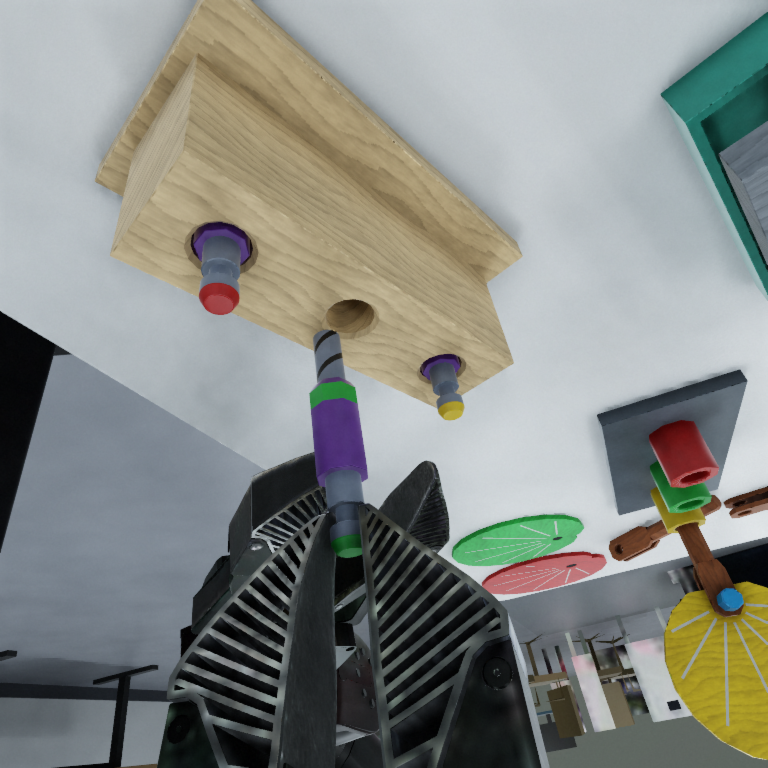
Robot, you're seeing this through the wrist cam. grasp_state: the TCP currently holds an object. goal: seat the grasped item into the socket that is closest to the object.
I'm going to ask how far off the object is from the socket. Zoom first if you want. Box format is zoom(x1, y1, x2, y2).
zoom(230, 250, 410, 430)
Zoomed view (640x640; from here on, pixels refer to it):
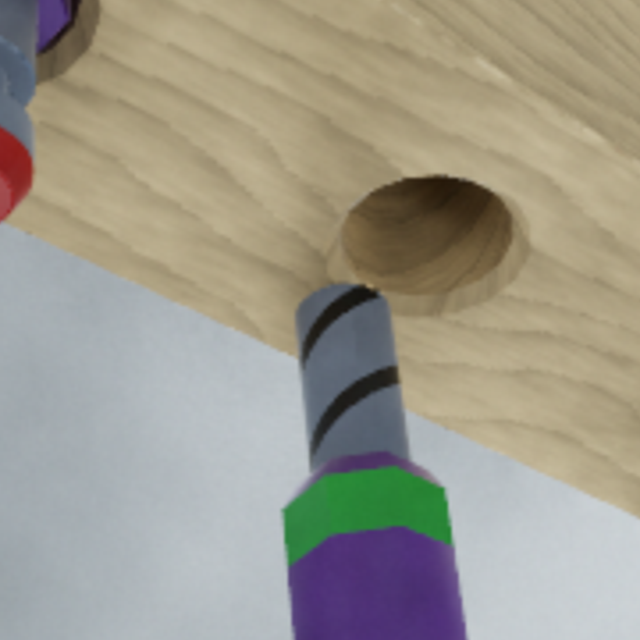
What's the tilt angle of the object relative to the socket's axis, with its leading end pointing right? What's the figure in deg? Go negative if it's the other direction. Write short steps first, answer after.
Leading end at (340, 292)
30 mm back along its center line: (371, 556)
If it were straight, that would be at (366, 557)
The difference has a component of 4.9 px right
At about 11.78 px/mm, that's 4.9 / 11.78 = 0.4 mm
Its tail end leans asin(0.4 / 30) = 1° that way, so its leading end points left
So: -1
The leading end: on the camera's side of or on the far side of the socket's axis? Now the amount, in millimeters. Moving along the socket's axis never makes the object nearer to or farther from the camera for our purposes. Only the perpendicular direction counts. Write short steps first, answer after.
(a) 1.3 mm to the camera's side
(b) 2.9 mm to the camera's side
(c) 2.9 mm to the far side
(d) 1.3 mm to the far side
Leading end at (340, 292), socket at (428, 249)
Gap along the axis ≈ 1.5 mm
Pushed straight in, it lands at (338, 279)
Its miss has a component of 20.7 px away from the camera
Scale that way ≈ 7.11 px/mm
Offset = 20.7 / 7.11 = 2.9 mm
So: c
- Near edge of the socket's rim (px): (422, 179)
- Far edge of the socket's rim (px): (434, 312)
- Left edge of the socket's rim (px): (330, 260)
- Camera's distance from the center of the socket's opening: 18.0 cm
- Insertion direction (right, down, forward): [-0.14, -0.81, 0.57]
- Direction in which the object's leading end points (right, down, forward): [-0.15, -0.81, 0.57]
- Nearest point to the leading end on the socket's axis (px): (430, 261)
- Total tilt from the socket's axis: 1 degree
